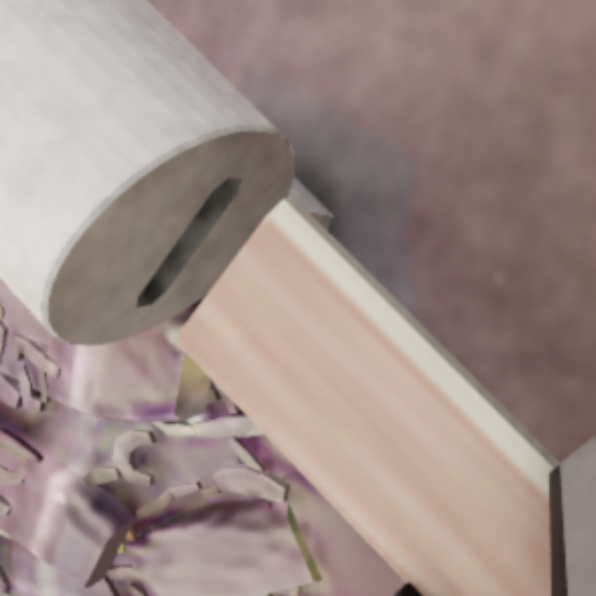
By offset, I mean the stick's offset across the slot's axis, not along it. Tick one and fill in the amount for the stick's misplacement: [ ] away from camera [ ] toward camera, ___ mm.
Toward camera, 12.1 mm
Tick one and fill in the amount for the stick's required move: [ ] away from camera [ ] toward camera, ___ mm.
Away from camera, 12.1 mm
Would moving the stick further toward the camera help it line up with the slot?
No
